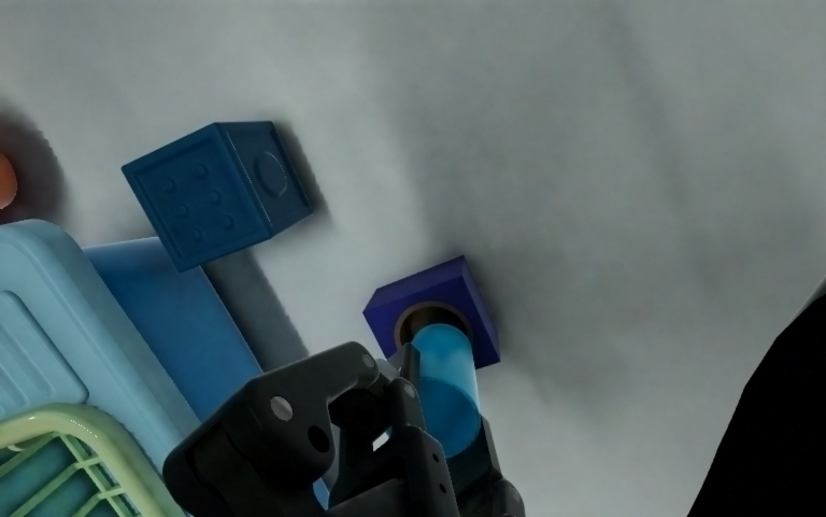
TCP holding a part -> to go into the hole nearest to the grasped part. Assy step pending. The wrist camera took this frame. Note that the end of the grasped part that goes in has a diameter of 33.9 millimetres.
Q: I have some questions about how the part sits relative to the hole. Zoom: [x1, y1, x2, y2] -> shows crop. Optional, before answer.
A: [350, 280, 560, 490]
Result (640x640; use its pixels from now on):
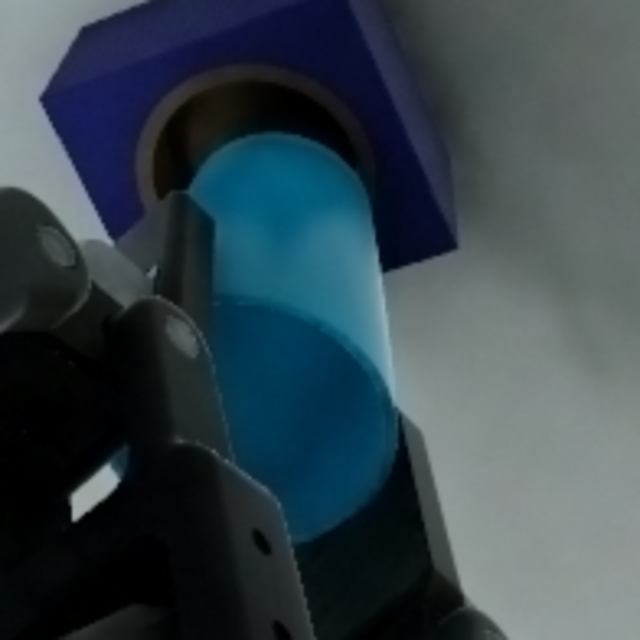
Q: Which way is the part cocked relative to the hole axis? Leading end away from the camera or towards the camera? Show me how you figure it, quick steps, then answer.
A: If it were straight, the part would be seen about 30° from end-on
It's seen about 32° from end-on
Its rear end leans 32 - 30 = 2° away from the camera, so its leading end points towards the camera
Answer: Towards
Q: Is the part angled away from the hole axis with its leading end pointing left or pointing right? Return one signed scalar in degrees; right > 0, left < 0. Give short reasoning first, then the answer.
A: Leading end at [279, 211]
50 mm back along its center line: [245, 410]
If it were straight, that would be at [249, 400]
The difference has a component of 2.7 px left
At about 7.56 px/mm, that's 2.7 / 7.56 = 0.4 mm
Its rear end leans asin(0.4 / 50) = 0° that way
Answer: 0
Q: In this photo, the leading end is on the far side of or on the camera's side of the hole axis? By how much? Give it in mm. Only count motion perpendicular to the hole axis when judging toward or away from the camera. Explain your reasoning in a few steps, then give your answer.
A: Leading end at [279, 211], hole at [254, 176]
Gap along the axis ≈ 0.8 mm
Pushed straight in, it lands at [279, 209]
Its miss has a component of 27.8 px away from the camera
Scale that way ≈ 5.3 px/mm
Offset = 27.8 / 5.3 = 5.2 mm
Answer: 5.2 mm to the far side
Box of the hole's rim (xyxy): [152, 80, 358, 267]
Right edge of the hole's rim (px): [357, 196]
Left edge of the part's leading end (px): [189, 193]
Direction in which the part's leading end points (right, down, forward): [0.15, -0.33, 0.93]
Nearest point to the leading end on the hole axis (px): [254, 178]
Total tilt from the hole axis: 2°
